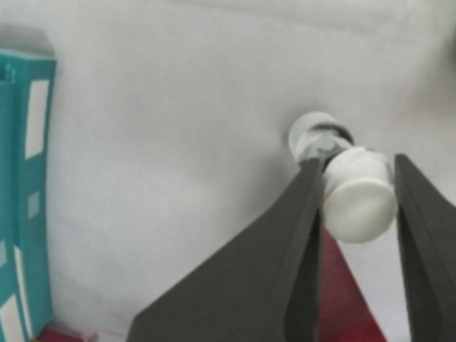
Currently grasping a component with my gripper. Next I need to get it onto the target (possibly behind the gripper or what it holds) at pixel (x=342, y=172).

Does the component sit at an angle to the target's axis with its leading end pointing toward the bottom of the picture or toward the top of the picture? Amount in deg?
Up, 1.2 degrees
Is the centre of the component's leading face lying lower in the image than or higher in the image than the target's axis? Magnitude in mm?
Lower, 0.6 mm
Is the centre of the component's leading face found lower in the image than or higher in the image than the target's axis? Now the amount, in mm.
Lower, 0.6 mm
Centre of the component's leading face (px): (357, 178)
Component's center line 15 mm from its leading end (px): (358, 194)
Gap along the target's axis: 5.8 mm
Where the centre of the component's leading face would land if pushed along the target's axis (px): (353, 173)
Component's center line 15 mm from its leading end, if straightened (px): (370, 193)
